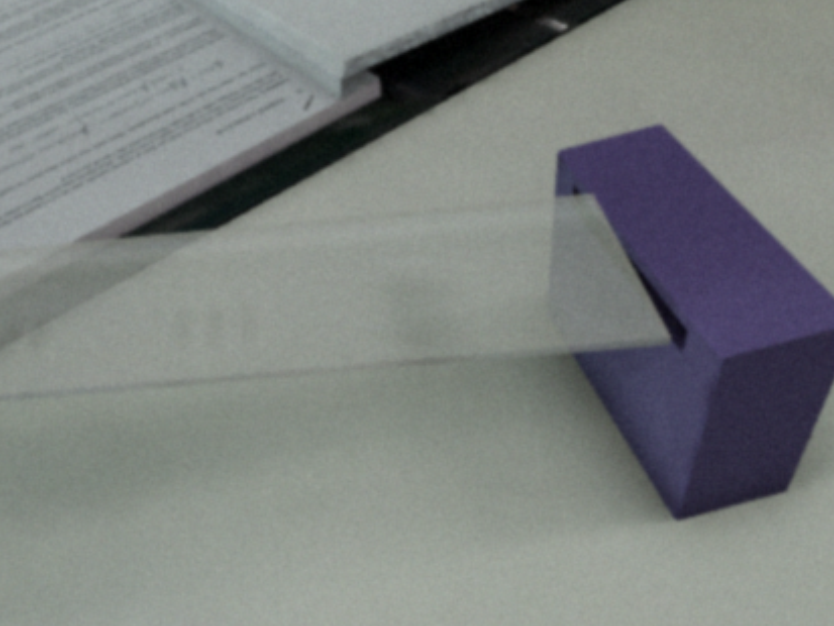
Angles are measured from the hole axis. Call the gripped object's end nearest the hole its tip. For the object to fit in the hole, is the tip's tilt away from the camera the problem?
No

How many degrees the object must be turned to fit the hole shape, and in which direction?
2° clockwise

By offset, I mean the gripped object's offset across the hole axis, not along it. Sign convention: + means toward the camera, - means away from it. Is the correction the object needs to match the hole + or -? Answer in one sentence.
The correction is -.

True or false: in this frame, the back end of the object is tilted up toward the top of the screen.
True

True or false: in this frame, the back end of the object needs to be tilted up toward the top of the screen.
False
